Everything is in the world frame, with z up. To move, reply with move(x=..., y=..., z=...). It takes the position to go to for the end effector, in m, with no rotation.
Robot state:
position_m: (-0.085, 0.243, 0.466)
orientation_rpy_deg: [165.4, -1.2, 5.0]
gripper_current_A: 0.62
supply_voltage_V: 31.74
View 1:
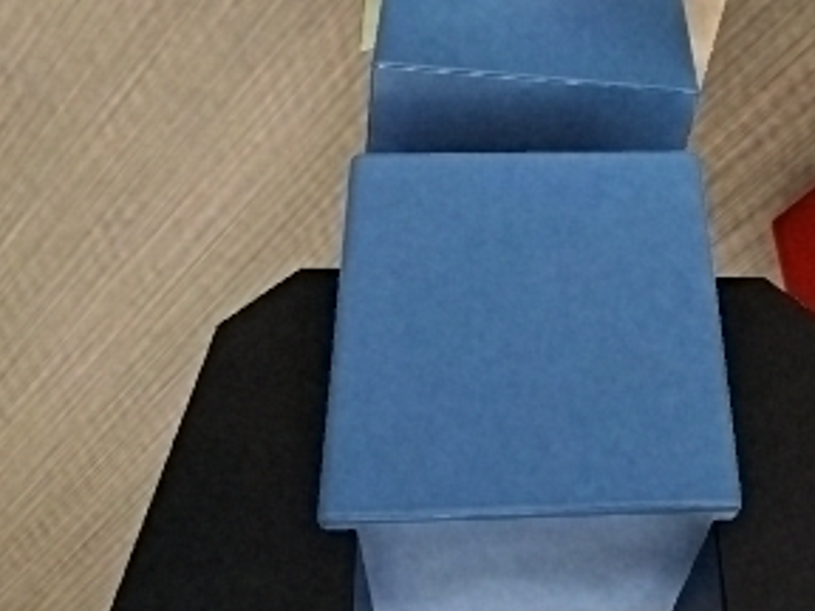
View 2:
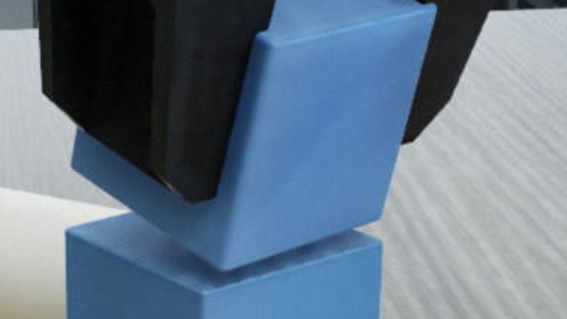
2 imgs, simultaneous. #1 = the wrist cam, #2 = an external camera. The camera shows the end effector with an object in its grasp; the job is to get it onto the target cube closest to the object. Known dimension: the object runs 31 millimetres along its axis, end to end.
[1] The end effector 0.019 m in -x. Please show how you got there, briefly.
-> Now at (-0.085, 0.243, 0.466)
Move by (-0.019, 0.000, 0.000)
x: -0.085 - 0.019 = -0.104
y: 0.243 + 0.000 = 0.243
z: 0.466 + 0.000 = 0.466
Answer: move(x=-0.104, y=0.243, z=0.466)
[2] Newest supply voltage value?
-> 31.74 V
